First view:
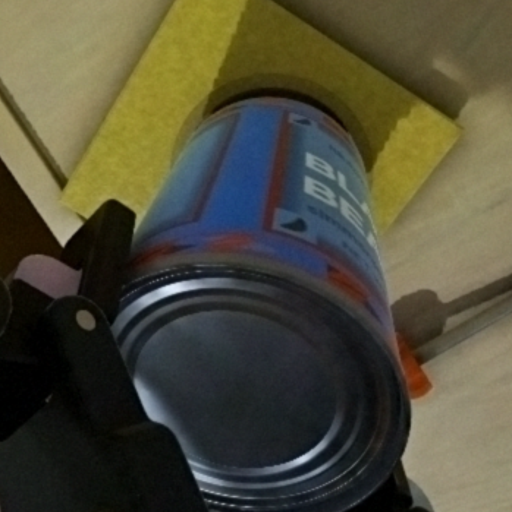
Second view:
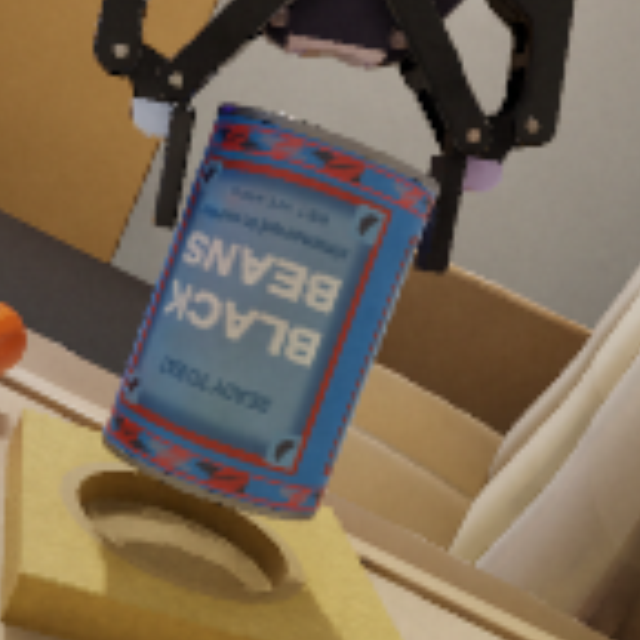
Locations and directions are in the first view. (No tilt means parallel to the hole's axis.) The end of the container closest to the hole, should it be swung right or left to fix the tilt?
It should be swung left.
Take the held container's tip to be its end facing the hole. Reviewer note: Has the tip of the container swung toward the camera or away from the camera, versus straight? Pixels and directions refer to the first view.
The tip has swung 9° toward the camera.
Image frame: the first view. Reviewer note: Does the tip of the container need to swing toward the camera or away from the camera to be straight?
The tip needs to swing 9° away from the camera.
